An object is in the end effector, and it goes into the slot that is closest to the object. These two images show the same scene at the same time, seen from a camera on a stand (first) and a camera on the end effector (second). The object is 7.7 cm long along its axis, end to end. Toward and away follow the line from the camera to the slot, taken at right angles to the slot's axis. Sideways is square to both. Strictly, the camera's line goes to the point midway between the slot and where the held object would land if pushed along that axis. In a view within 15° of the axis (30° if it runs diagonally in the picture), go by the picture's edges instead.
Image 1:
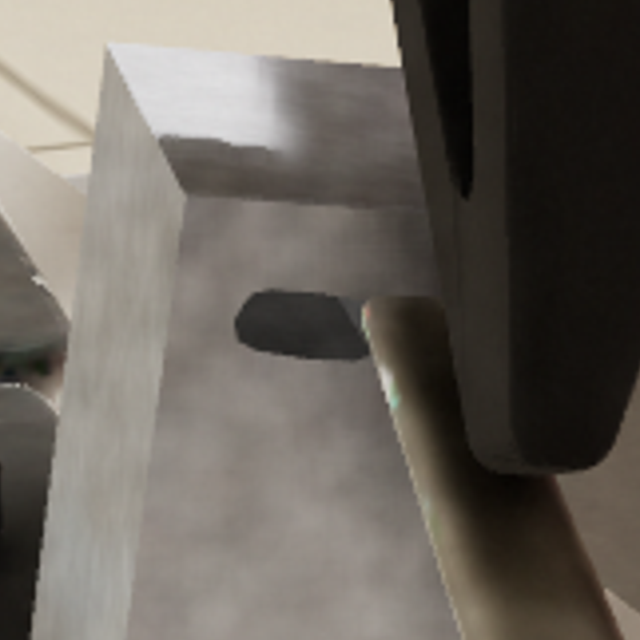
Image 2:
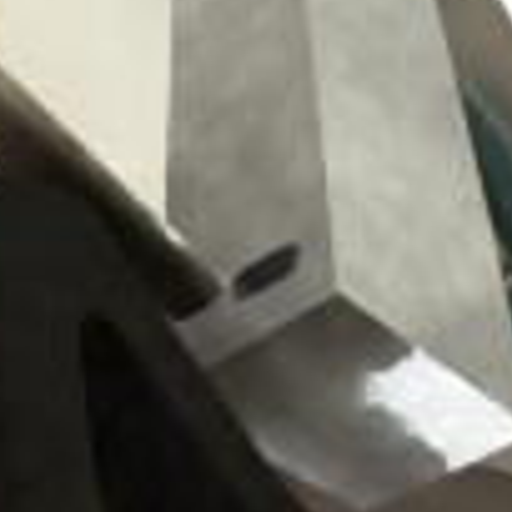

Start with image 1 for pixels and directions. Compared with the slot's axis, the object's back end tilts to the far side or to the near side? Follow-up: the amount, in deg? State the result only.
Far side, 14°
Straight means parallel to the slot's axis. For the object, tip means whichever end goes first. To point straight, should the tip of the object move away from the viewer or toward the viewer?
away
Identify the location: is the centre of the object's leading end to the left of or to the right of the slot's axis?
Right
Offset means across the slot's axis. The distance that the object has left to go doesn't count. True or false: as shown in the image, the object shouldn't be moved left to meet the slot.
False
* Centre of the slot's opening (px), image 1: (309, 325)
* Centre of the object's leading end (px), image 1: (420, 307)
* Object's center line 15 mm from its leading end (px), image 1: (480, 452)
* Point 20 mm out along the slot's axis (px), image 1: (375, 445)
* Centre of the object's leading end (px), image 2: (206, 308)
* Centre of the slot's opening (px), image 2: (265, 272)
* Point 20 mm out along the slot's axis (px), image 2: (119, 169)
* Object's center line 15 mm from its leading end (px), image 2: (96, 214)
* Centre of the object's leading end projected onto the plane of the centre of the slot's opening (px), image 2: (221, 317)
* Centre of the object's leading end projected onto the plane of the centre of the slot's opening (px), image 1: (412, 295)
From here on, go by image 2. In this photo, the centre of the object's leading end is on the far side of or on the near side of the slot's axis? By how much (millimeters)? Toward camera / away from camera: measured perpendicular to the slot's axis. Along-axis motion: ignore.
Far side, 1.9 mm
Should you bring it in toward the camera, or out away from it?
In toward the camera
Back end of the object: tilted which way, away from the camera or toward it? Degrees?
Away from the camera, 14°
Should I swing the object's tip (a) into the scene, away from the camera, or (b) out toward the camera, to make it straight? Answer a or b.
a
